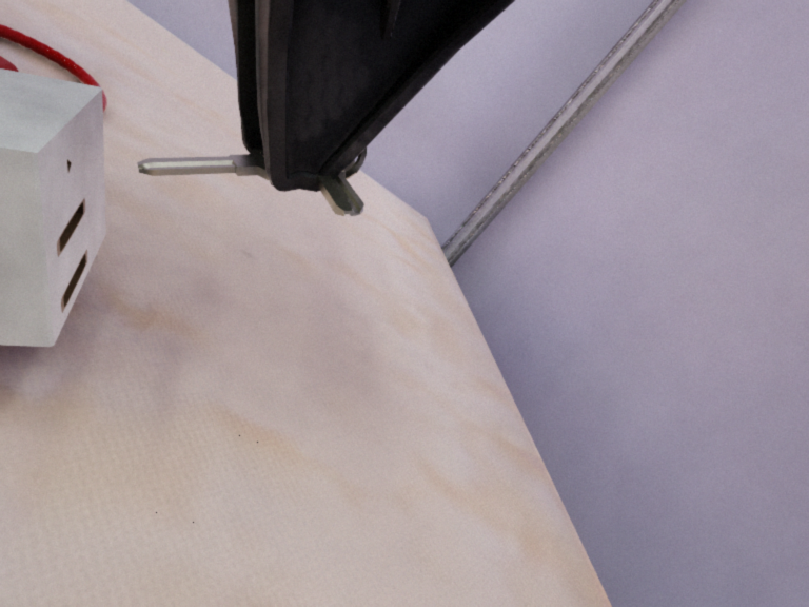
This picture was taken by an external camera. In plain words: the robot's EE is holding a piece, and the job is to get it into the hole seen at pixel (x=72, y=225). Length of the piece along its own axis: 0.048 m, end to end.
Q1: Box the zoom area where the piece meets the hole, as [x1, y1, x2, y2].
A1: [10, 0, 430, 420]
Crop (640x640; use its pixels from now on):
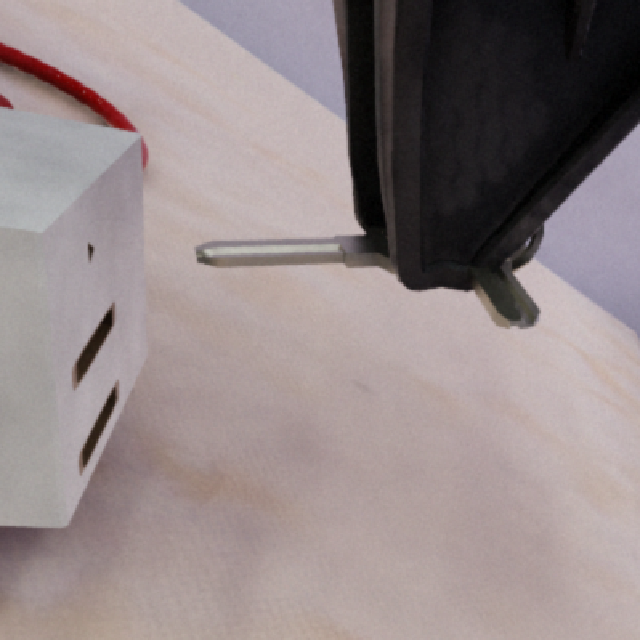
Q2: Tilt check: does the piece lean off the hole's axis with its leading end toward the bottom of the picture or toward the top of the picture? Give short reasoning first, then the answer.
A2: Leading end at [196, 255]
30 mm back along its center line: [422, 248]
If it were straight, that would be at [428, 289]
The difference has a component of 41.5 px toward the top of the picture
At about 7.05 px/mm, that's 41.5 / 7.05 = 5.9 mm
Its back end leans asin(5.9 / 30) = 11° that way, so its leading end points toward the bottom of the picture
Final answer: down
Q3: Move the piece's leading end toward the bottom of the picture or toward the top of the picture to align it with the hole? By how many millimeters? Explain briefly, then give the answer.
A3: Leading end at [196, 255], hole at [95, 342]
Gap along the axis ≈ 10.2 mm
Pushed straight in, it lands at [106, 242]
Its miss has a component of 100.9 px toward the top of the picture
Scale that way ≈ 8.1 px/mm
Offset = 100.9 / 8.1 = 12.5 mm
Final answer: down, 12.5 mm
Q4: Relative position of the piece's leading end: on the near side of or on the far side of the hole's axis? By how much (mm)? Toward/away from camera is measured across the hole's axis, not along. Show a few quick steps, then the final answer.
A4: Leading end at [196, 255], hole at [95, 342]
Gap along the axis ≈ 10.2 mm
Pushed straight in, it lands at [106, 242]
Its miss has a component of 6.2 px to the far side
Scale that way ≈ 1.96 px/mm
Offset = 6.2 / 1.96 = 3.2 mm
Final answer: far side, 3.2 mm
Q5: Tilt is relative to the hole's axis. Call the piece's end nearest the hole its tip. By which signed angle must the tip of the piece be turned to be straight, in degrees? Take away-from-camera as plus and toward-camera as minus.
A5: +8°
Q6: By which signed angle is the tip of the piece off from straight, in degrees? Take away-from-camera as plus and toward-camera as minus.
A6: -8°
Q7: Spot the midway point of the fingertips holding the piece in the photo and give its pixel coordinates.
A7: [473, 251]
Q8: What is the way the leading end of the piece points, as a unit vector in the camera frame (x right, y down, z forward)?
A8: [-0.89, 0.14, -0.44]
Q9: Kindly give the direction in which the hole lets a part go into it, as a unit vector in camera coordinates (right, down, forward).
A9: [-0.94, -0.07, -0.34]
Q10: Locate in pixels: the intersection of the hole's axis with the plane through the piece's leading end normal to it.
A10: [187, 352]
